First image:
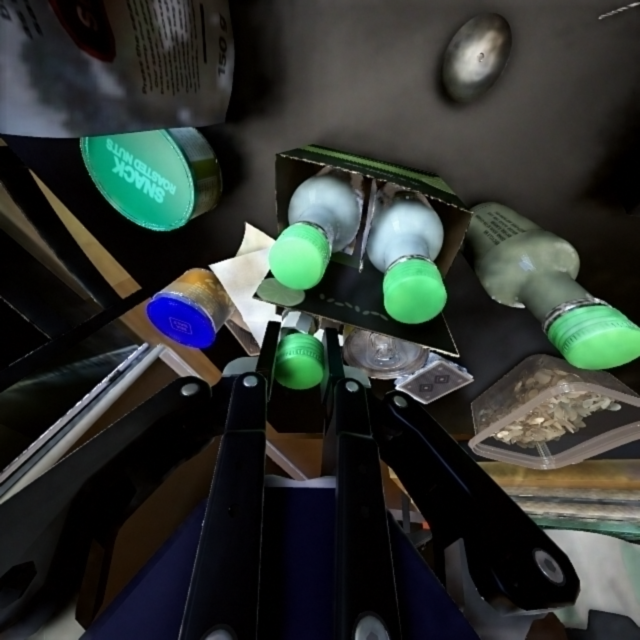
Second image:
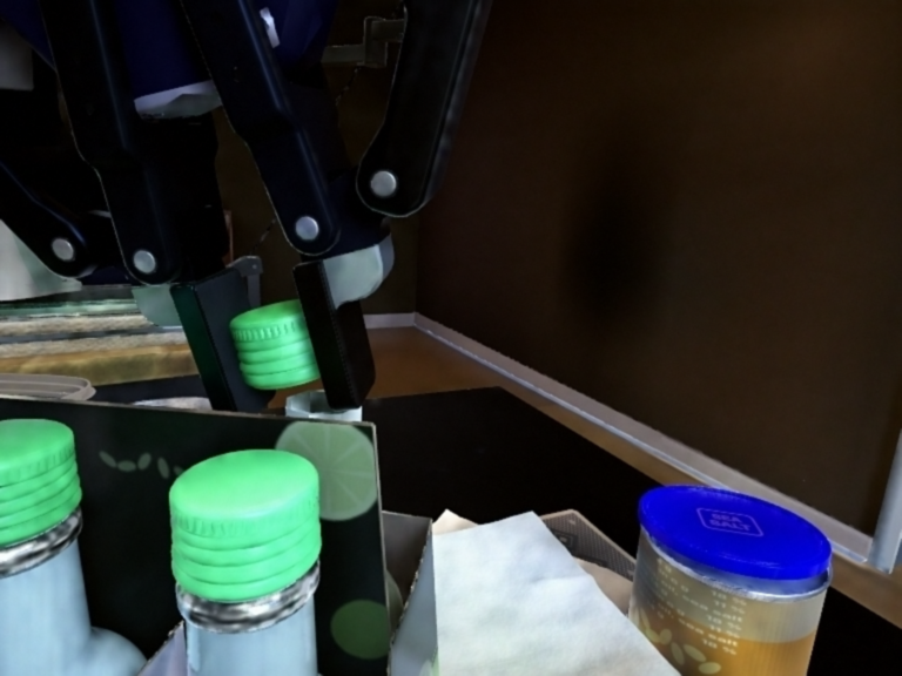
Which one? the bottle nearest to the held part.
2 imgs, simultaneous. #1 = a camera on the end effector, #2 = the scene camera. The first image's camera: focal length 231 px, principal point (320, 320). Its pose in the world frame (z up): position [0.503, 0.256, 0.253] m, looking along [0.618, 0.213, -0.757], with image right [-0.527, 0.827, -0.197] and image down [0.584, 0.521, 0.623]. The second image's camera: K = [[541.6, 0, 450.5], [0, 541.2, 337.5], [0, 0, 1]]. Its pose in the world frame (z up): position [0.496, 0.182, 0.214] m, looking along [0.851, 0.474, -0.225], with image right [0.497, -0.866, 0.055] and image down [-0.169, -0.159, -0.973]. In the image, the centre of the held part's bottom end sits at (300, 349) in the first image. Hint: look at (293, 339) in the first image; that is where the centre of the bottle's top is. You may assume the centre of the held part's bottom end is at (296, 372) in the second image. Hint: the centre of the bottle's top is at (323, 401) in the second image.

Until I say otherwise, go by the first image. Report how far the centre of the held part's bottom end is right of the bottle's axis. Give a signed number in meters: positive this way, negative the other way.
0.0057
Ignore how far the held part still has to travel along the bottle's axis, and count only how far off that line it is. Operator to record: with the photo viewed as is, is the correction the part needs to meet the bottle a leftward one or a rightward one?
Leftward
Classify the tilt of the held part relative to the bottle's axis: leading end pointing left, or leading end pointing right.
left
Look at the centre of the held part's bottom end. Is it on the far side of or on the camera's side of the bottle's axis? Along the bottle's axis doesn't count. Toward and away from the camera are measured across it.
camera's side
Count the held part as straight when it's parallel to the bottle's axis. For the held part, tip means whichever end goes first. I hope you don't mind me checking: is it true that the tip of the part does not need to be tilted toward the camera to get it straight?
No
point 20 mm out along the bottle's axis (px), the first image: (282, 366)
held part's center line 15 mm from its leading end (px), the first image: (299, 371)
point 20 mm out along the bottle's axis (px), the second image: (323, 328)
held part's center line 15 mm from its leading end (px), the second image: (282, 317)
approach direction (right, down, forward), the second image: [-0.06, 0.97, 0.23]
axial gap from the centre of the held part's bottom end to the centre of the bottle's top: 0.0084 m
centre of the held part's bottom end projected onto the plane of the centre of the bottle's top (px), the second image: (297, 402)
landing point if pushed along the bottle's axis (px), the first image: (304, 338)
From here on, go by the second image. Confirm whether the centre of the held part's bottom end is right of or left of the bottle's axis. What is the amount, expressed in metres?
left, 0.0067 m
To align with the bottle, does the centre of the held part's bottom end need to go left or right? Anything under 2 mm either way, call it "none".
right
